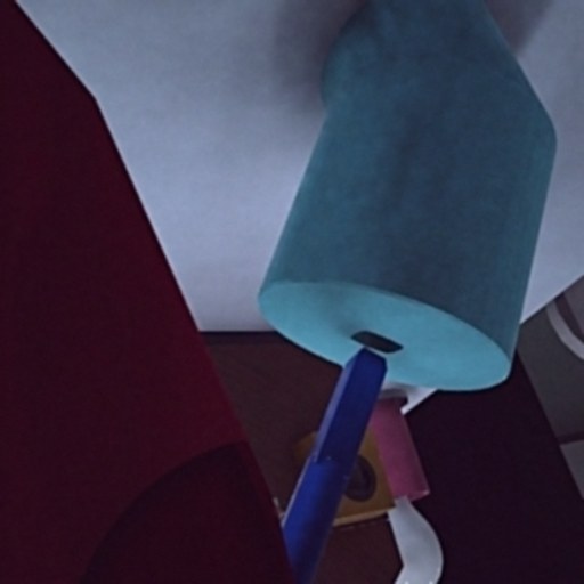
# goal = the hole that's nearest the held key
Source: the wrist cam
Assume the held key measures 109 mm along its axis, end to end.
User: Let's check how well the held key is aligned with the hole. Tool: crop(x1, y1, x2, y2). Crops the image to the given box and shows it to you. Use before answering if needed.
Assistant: crop(300, 250, 510, 460)
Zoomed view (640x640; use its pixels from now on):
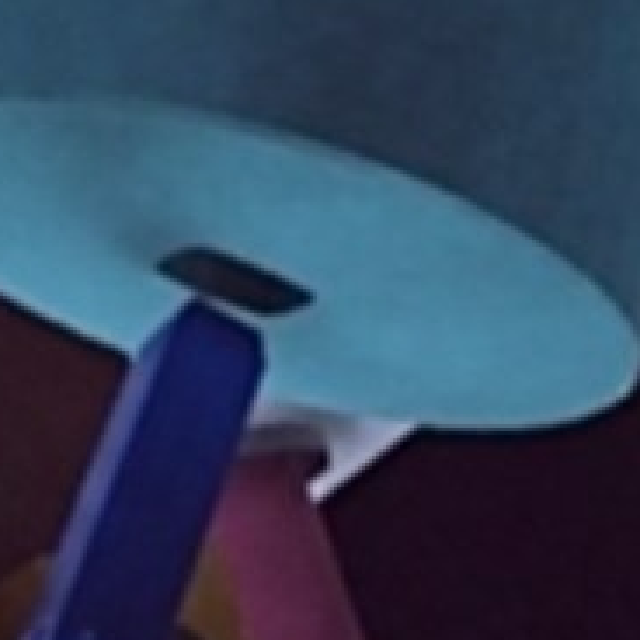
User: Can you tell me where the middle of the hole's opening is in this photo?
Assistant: [233, 282]
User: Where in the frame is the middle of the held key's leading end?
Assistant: [213, 324]
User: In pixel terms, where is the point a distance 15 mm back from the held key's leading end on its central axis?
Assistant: [150, 494]
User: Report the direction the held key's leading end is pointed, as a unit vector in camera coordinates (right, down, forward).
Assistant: [0.37, -0.78, 0.51]
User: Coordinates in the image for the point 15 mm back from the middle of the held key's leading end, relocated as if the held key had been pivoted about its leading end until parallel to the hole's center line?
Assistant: [158, 509]
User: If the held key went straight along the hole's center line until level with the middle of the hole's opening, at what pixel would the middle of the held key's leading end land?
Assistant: [224, 287]
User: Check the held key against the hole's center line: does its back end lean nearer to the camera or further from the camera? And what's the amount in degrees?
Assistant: 11° nearer
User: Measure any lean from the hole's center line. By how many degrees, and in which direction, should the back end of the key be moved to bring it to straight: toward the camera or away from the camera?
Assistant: 11°, away from the camera
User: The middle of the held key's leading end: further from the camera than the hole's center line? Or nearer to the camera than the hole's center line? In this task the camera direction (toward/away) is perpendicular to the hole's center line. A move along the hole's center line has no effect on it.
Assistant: further
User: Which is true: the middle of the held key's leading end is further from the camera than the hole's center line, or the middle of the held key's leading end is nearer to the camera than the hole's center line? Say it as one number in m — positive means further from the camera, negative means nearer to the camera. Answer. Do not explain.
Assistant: 0.0018
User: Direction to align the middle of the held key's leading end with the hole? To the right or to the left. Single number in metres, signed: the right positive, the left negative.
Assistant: 0.0005
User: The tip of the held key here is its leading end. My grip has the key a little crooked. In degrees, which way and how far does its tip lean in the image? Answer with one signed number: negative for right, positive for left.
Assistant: -3°
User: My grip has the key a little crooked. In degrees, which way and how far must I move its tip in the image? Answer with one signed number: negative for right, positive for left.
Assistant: 3°
